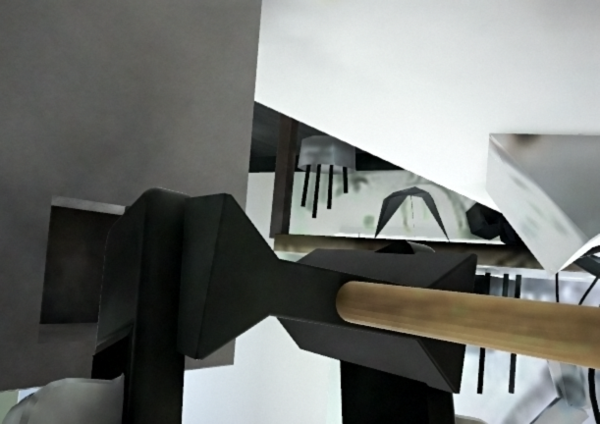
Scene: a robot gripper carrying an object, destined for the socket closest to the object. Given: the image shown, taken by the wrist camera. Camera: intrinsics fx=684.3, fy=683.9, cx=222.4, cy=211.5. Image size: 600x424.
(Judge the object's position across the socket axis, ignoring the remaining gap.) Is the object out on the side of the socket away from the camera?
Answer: Yes
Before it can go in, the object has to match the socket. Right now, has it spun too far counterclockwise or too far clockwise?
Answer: clockwise
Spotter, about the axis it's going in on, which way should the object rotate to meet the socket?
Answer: Counterclockwise
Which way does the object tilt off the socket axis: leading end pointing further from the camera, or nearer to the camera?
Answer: further
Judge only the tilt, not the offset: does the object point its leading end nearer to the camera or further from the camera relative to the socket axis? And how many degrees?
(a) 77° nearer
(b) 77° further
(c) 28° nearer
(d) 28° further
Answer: d
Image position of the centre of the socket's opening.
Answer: [141, 273]
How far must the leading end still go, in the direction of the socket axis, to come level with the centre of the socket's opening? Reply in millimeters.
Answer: 14.3 mm
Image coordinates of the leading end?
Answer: [218, 281]
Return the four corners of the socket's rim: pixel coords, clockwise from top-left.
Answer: [52, 195], [219, 220], [210, 333], [37, 343]
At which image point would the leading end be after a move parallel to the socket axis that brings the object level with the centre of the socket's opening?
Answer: [163, 276]
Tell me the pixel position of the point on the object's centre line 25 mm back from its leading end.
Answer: [283, 291]
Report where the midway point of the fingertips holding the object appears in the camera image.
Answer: [274, 228]
